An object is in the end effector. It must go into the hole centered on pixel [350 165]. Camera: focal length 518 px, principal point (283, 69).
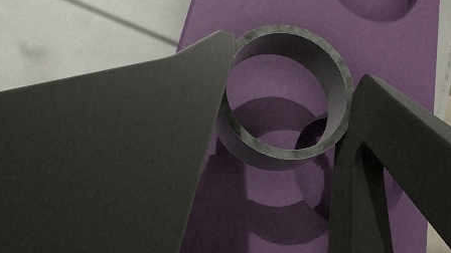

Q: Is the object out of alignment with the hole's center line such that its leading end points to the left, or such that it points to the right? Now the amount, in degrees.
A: 0 degrees
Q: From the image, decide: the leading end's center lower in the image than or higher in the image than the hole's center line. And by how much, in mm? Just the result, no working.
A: 8.9 mm higher
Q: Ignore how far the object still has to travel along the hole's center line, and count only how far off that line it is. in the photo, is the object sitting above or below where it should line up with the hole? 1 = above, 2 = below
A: 1
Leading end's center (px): (274, 106)
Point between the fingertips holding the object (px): (288, 81)
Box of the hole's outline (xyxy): [293, 109, 405, 227]
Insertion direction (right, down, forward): [-0.26, 0.37, 0.89]
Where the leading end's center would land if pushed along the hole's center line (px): (261, 122)
